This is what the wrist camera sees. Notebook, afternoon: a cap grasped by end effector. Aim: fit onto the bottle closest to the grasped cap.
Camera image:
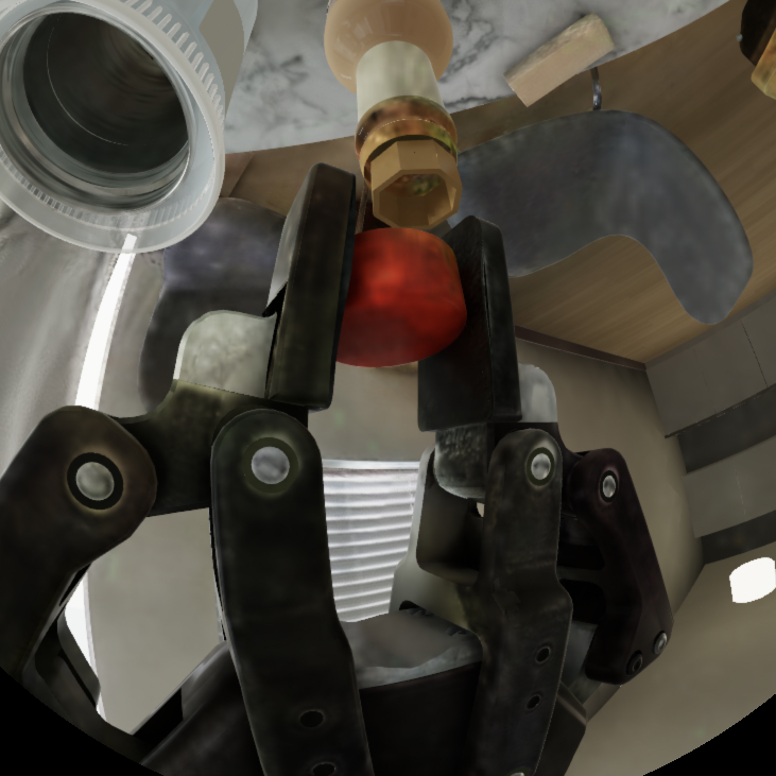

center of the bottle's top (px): [417, 201]
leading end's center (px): [385, 274]
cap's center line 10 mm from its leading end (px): [392, 320]
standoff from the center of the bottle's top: 21.4 mm
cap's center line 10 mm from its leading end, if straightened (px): [390, 324]
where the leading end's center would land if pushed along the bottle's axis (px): [378, 190]
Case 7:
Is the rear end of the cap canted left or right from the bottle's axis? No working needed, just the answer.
right
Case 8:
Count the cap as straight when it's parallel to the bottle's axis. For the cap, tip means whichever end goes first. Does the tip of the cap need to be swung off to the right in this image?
Yes.
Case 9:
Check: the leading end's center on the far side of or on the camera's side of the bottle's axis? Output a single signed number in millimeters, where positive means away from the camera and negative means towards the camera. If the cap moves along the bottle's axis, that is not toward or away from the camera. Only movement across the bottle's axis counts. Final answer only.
-5.2
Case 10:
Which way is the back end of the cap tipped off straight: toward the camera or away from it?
The back end is tipped toward the camera.
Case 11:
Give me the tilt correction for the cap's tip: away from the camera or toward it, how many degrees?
Toward the camera, 7°
